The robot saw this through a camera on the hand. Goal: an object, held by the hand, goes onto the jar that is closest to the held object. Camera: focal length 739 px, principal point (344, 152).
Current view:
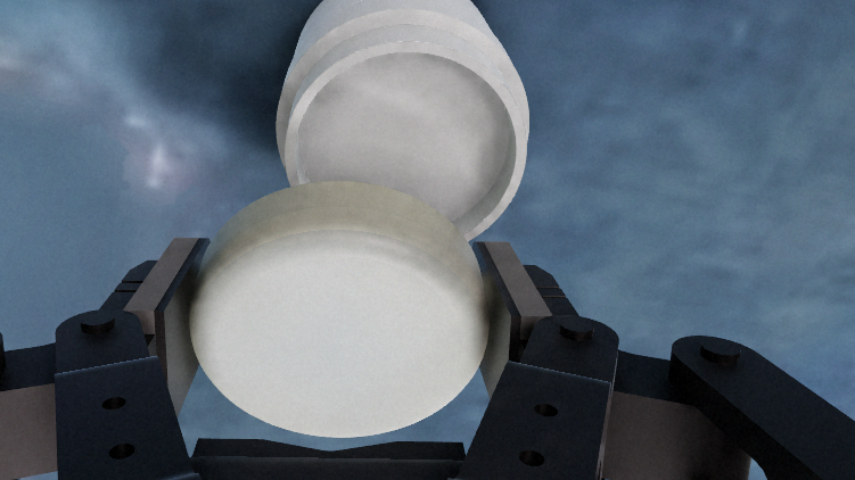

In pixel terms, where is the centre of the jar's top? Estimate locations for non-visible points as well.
(405, 157)
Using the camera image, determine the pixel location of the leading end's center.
(340, 296)
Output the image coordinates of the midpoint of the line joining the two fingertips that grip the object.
(341, 289)
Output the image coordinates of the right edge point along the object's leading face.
(482, 294)
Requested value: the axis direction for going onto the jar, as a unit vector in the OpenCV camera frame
[0.02, -0.44, 0.90]
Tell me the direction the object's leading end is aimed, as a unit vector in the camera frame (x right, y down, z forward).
[0.01, -0.53, 0.85]
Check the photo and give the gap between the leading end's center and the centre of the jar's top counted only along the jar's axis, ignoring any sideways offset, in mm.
3.4
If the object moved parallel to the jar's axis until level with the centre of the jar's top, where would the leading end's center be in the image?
(340, 286)
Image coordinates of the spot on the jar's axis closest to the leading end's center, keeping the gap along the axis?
(406, 166)
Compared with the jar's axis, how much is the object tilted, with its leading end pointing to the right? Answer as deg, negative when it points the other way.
0
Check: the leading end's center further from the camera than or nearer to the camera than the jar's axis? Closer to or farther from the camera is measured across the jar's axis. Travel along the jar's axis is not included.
Further
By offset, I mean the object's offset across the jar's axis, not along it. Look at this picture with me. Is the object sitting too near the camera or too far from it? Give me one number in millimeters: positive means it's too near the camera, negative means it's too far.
-28.2 mm
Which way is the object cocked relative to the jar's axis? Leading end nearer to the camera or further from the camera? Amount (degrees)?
6° nearer
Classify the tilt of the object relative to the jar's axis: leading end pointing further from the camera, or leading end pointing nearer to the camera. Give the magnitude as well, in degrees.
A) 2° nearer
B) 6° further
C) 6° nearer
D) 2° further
C
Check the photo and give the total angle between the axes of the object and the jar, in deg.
6
